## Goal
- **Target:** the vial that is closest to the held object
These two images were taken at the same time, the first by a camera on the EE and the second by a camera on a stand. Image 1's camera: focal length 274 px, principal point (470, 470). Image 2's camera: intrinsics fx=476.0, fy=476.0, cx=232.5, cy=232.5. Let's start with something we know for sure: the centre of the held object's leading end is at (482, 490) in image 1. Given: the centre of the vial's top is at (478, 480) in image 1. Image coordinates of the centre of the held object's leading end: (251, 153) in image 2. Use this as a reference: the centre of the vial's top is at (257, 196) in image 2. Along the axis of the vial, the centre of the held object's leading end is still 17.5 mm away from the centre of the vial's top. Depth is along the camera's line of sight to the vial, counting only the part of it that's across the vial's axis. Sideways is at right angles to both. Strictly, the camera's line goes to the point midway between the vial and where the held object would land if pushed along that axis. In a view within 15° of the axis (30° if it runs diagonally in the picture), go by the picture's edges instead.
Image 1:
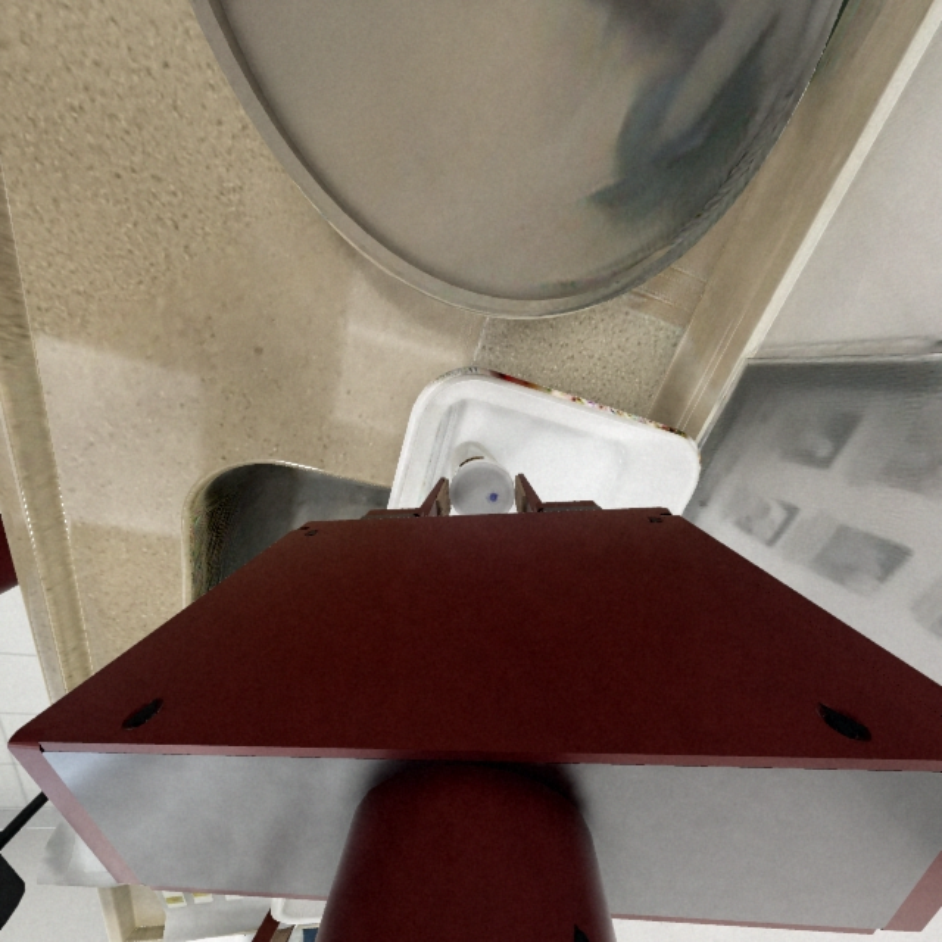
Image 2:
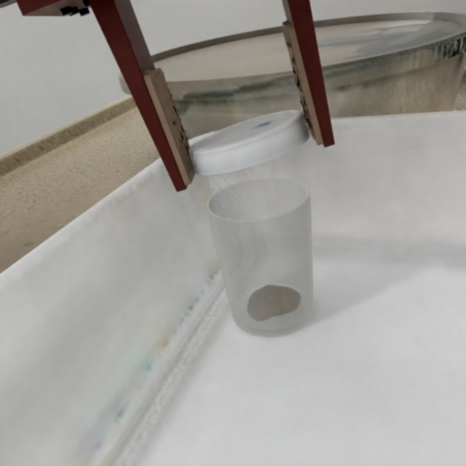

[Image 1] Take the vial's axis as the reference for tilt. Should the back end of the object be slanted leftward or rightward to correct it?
It should be slanted rightward.
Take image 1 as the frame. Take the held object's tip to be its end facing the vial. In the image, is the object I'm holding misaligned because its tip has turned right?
Yes
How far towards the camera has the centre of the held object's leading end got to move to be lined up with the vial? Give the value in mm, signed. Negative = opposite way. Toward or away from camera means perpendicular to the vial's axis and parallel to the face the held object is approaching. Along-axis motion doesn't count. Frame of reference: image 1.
0.0
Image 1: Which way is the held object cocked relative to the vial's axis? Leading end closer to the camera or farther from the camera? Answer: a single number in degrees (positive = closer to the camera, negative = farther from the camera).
-9
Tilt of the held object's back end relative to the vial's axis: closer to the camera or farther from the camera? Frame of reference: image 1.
Closer
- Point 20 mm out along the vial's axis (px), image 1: (482, 491)
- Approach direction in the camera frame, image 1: [-0.12, -0.33, 0.94]
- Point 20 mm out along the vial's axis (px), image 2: (250, 146)
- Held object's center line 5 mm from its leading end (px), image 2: (247, 140)
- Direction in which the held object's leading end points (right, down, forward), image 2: [0.31, 0.89, 0.34]
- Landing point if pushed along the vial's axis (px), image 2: (257, 196)
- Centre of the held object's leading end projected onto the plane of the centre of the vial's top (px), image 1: (478, 480)
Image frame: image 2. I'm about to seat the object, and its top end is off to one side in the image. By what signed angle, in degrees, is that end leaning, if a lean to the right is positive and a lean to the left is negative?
-10°
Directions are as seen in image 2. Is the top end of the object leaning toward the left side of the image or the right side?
Left side
